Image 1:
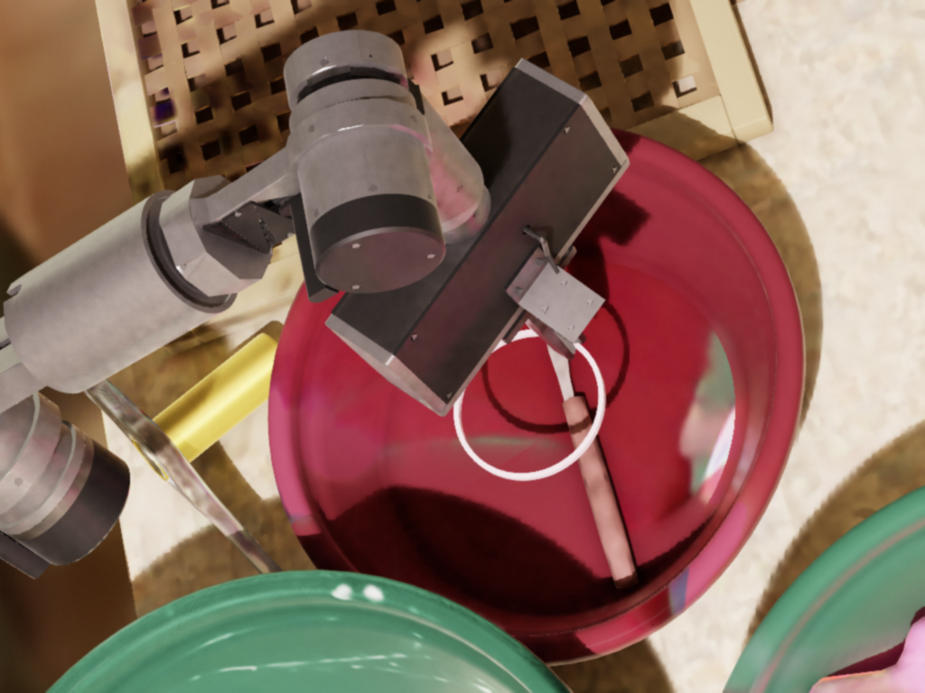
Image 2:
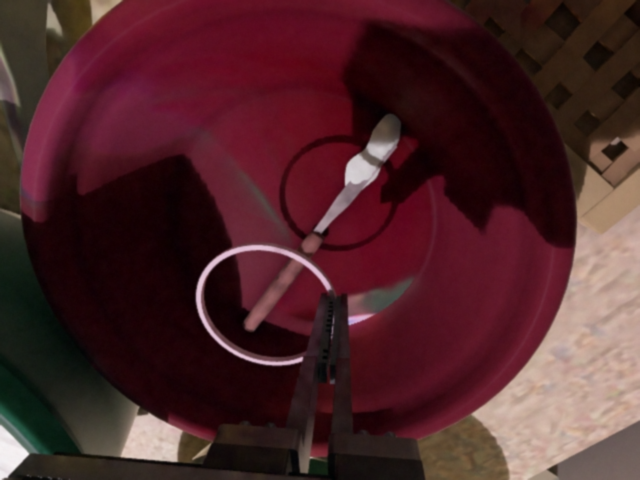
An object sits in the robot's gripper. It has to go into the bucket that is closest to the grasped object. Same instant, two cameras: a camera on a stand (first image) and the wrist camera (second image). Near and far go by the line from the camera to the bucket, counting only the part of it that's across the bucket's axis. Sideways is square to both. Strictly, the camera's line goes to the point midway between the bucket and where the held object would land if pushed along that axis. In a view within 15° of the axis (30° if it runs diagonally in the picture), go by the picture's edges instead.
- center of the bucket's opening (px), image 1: (524, 384)
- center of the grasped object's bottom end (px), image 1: (530, 405)
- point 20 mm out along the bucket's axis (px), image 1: (514, 371)
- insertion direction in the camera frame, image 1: [0.32, 0.35, 0.88]
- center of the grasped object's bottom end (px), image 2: (267, 306)
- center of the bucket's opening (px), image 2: (280, 287)
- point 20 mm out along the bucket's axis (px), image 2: (273, 307)
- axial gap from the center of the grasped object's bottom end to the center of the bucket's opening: 3.6 mm
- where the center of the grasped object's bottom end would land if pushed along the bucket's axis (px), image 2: (269, 303)
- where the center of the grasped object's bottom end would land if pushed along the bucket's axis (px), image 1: (532, 407)
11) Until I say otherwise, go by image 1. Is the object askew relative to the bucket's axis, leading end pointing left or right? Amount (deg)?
right, 1°
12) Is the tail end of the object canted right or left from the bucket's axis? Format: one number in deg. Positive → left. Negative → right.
1
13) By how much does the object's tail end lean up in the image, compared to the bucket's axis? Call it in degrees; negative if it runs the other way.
-1
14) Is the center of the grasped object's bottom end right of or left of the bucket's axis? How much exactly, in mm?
right, 3.9 mm
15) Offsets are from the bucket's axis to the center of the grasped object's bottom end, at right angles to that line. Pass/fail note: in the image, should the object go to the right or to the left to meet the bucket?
To the left
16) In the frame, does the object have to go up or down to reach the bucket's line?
It has to go up in the frame.
